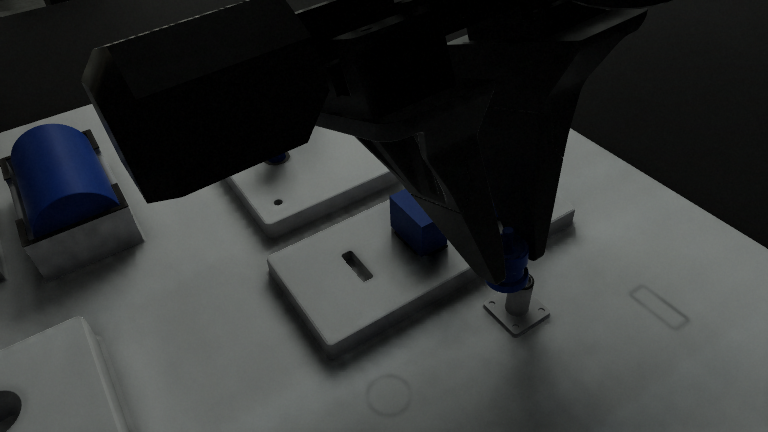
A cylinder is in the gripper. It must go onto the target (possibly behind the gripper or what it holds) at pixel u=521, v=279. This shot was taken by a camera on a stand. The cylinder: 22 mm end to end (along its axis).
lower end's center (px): (506, 278)
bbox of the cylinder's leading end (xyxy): [484, 262, 528, 294]
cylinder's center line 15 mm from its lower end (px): (507, 246)
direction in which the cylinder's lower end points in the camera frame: [0.11, 0.75, 0.65]
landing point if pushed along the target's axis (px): (505, 283)
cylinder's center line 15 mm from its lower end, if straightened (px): (511, 247)

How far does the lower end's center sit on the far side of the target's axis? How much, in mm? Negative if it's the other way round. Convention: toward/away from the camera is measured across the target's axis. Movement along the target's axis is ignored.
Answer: -2.9

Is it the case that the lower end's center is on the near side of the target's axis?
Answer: yes

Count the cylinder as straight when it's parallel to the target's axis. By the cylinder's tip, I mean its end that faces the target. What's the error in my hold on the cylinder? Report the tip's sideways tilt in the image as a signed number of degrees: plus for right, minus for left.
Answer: 5°

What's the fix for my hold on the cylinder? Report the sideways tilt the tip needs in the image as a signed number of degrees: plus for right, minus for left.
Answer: -5°

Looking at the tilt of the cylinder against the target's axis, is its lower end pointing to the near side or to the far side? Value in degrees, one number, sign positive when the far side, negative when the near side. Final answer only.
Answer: -1

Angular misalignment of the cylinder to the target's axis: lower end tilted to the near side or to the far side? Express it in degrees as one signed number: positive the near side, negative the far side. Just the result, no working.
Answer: 1
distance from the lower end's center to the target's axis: 5.9 mm
